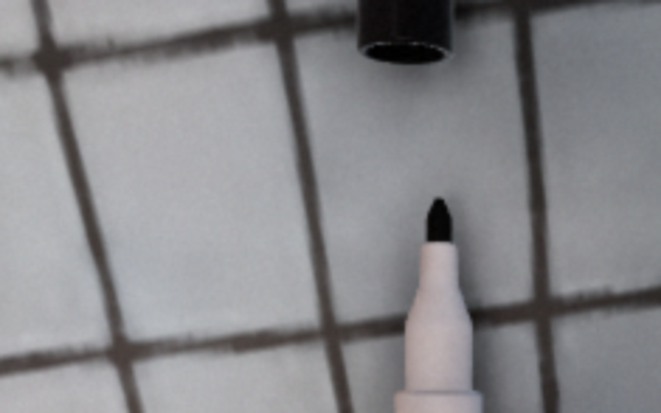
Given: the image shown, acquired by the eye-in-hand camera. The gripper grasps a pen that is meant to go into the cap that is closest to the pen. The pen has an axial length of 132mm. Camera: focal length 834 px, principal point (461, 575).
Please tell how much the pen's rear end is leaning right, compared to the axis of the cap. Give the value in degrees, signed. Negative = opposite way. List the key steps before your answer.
Leading end at (438, 198)
30 mm back along its center line: (438, 384)
If it were straight, that would be at (436, 383)
The difference has a component of 1.8 px right
At about 5.68 px/mm, that's 1.8 / 5.68 = 0.3 mm
Its rear end leans asin(0.3 / 30) = 1° that way, so its leading end points left
Answer: 1
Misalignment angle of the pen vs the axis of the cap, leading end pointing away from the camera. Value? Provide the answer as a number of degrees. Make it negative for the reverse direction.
6
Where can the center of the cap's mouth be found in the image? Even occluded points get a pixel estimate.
(405, 54)
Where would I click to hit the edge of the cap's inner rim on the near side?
(404, 43)
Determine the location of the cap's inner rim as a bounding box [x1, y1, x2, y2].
[367, 43, 443, 63]
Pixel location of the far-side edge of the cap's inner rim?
(406, 63)
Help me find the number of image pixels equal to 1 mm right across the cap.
6.5
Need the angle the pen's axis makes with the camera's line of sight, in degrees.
79 degrees
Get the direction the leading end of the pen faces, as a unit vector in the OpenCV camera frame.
[0.01, -0.97, -0.24]
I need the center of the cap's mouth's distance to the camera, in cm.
15.3 cm
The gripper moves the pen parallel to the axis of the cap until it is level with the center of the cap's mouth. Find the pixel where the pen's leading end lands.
(440, 57)
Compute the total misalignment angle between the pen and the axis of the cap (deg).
6 degrees
